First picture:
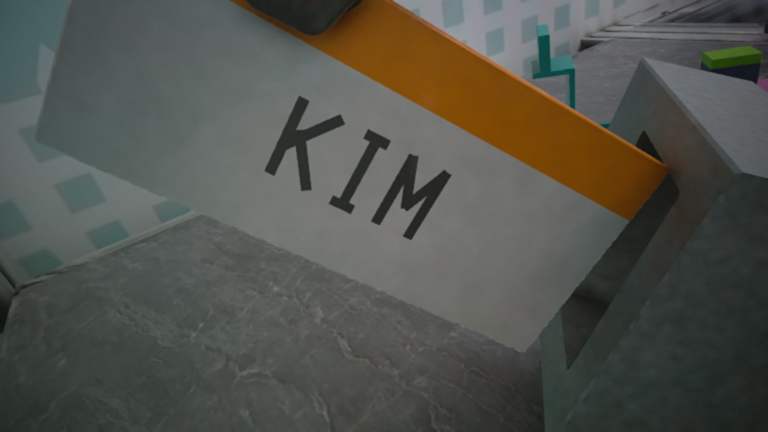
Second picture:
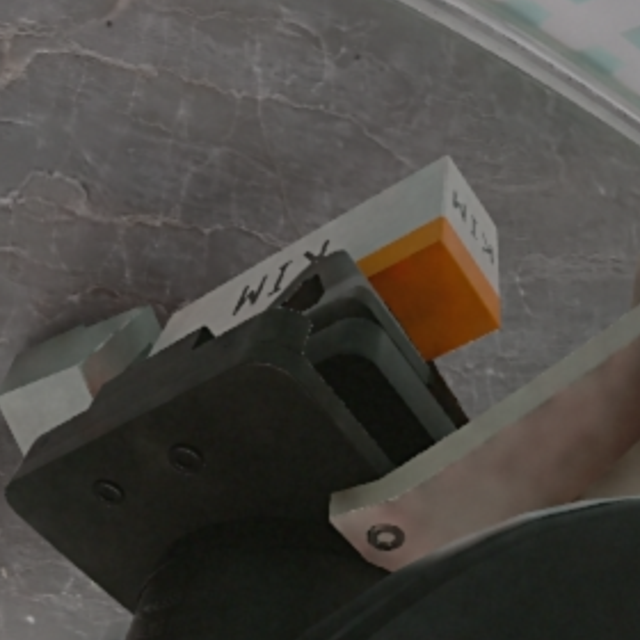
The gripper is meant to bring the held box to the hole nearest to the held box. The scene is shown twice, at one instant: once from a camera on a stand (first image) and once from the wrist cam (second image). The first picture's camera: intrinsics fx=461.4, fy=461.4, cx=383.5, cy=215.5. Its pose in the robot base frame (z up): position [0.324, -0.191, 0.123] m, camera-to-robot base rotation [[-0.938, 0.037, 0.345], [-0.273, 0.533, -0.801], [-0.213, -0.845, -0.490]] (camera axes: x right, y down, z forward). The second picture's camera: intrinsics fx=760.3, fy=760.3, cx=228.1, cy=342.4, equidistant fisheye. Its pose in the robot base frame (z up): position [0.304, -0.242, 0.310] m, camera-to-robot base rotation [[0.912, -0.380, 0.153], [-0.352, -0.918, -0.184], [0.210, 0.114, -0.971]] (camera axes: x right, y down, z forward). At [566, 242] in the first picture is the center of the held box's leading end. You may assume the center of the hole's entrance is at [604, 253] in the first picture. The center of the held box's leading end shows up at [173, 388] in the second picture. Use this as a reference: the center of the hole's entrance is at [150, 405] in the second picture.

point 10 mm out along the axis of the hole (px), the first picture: [567, 244]
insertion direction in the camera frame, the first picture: [0.96, 0.26, -0.11]
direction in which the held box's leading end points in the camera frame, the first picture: [0.88, 0.42, 0.23]
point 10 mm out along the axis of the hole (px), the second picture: [174, 396]
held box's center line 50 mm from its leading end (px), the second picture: [281, 333]
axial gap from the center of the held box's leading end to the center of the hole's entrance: 11.6 mm
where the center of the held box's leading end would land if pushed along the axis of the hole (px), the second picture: [144, 399]
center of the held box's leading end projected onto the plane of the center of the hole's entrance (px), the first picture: [611, 254]
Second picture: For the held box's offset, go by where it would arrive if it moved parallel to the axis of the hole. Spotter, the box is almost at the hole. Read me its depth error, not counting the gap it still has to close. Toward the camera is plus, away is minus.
+3.5 mm
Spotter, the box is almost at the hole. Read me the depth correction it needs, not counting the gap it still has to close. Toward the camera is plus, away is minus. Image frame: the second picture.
-3.5 mm
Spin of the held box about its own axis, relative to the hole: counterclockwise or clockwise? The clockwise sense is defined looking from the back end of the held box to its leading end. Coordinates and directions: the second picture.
counterclockwise
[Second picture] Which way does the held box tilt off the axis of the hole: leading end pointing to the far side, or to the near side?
far side
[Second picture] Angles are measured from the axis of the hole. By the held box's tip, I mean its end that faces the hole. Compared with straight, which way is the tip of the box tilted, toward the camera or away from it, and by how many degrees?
Away from the camera, 21°
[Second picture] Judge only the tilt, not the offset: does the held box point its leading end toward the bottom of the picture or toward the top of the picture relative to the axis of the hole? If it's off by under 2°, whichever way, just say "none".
down
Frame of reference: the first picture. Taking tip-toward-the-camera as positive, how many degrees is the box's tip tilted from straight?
-19 degrees
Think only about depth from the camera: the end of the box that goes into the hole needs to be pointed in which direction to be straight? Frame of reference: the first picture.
Toward the camera
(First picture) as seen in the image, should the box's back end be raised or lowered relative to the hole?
it should be lowered.
